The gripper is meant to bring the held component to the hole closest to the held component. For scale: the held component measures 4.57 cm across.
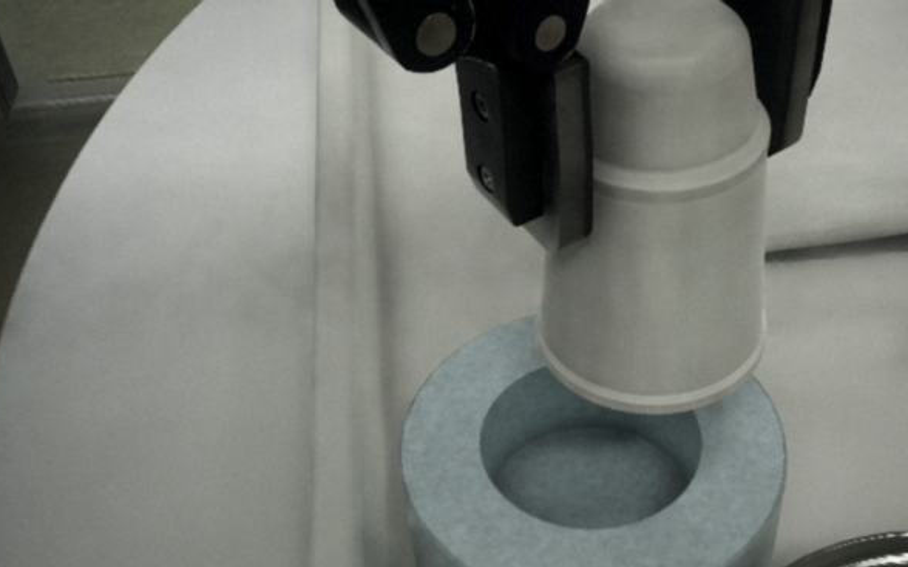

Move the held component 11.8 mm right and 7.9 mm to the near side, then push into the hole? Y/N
No. That move goes the wrong way. Move the held component 11.8 mm left and 7.9 mm to the near side. Then guide it straight in.
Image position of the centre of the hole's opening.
[589, 438]
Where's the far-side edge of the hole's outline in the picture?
[592, 359]
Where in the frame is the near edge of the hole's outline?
[586, 529]
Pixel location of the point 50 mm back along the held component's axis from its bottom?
[657, 123]
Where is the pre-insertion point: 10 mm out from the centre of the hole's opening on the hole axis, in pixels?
[589, 406]
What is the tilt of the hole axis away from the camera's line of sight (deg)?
40°
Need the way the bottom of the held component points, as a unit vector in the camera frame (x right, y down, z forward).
[0.07, 0.72, 0.69]
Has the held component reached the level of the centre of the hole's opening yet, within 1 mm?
no
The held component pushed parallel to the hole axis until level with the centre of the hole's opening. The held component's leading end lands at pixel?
[645, 412]
